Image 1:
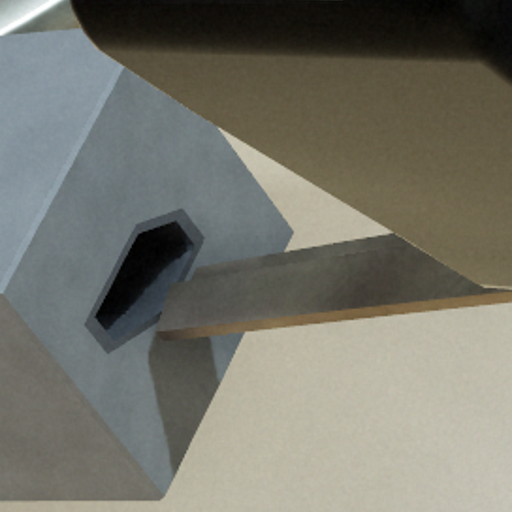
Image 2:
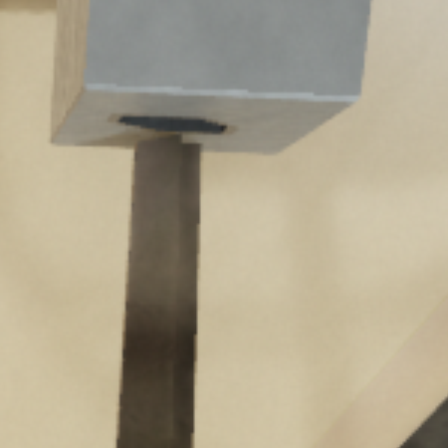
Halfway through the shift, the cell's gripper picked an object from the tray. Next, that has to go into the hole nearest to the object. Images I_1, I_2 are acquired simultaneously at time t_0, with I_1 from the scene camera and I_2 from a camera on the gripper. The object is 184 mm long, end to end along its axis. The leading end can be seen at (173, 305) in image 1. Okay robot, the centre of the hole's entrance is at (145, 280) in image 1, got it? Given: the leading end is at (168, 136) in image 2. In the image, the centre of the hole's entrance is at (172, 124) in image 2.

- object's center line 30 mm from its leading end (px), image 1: (422, 267)
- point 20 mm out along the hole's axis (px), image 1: (318, 273)
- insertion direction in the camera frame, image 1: [-0.80, 0.07, 0.59]
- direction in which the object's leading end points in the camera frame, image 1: [-0.76, 0.15, 0.63]
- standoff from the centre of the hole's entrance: 1 mm
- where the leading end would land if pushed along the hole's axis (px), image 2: (168, 132)
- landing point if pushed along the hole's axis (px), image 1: (168, 305)
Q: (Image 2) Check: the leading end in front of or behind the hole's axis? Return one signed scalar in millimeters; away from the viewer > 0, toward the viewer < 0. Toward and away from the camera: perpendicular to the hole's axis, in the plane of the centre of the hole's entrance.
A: 4
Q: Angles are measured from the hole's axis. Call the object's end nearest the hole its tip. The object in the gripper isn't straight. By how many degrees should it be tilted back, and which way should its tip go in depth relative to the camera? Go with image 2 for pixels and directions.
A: 5°, tip toward the camera
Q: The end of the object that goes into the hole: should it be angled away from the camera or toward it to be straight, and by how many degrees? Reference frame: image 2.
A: Toward the camera, 5°
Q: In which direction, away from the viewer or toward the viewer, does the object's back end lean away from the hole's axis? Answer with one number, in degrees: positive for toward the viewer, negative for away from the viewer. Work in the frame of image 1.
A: 3
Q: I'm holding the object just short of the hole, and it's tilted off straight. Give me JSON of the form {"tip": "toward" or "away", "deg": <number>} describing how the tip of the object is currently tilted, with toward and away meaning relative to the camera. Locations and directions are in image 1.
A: {"tip": "away", "deg": 3}
